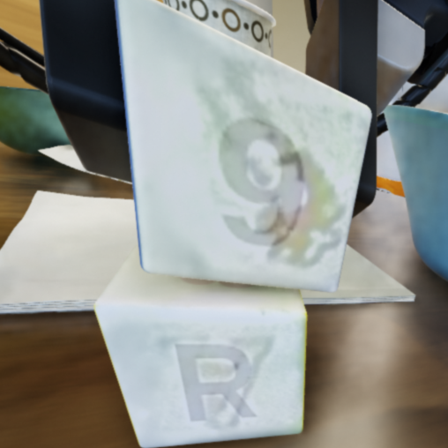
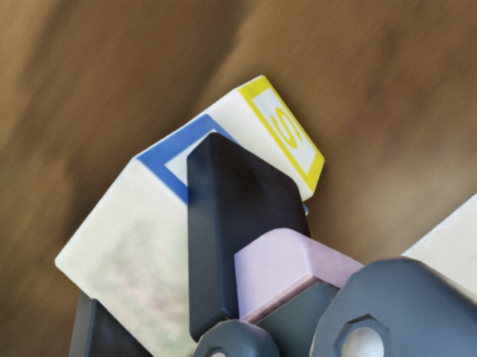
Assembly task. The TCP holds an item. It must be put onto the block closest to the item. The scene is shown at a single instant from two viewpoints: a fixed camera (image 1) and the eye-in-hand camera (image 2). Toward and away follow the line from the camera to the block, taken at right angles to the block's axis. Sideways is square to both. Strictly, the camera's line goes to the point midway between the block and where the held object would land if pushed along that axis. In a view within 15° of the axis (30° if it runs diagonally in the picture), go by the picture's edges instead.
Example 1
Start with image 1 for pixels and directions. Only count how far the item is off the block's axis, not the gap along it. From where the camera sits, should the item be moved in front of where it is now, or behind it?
in front
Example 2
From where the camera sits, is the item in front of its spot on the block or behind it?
behind
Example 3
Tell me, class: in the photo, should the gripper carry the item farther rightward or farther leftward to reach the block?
It should carry it farther leftward.
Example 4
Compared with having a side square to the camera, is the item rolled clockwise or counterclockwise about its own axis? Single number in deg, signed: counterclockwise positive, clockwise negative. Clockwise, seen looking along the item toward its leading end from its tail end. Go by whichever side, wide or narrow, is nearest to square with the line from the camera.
11.1
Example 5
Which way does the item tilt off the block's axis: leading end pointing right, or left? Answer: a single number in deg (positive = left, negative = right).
7.3
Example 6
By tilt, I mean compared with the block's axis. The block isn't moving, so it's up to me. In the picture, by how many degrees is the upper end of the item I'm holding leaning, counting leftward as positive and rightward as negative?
-7.3°
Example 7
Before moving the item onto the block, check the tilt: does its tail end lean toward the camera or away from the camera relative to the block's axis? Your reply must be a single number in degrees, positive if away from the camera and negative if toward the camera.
0.5
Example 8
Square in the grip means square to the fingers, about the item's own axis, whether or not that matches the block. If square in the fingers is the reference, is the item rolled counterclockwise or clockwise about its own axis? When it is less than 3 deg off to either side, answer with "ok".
counterclockwise
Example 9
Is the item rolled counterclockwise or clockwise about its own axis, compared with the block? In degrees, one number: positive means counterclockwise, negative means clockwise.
10.8
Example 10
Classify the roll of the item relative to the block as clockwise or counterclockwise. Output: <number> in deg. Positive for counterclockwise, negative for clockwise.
10.8
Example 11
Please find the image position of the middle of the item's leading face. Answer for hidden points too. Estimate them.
(237, 256)
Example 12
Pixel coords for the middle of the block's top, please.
(215, 275)
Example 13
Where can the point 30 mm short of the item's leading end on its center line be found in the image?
(246, 60)
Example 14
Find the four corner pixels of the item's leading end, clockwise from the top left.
(135, 216), (292, 245), (339, 295), (141, 275)
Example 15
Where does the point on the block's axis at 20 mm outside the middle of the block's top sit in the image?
(197, 148)
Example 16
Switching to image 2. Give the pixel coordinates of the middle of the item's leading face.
(216, 203)
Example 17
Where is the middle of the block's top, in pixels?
(223, 177)
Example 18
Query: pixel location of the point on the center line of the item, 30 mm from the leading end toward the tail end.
(153, 274)
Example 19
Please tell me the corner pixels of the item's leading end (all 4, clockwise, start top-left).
(206, 109), (312, 209), (225, 286), (132, 198)
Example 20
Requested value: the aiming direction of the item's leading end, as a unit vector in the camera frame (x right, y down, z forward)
[0.32, -0.36, 0.88]
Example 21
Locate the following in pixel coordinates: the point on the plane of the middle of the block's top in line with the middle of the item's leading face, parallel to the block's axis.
(220, 200)
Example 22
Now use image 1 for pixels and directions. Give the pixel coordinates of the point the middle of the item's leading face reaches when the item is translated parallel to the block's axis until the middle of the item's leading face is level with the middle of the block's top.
(239, 269)
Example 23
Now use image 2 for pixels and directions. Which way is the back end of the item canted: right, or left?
It's canted left.
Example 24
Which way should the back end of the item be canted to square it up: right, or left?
It should be canted right.
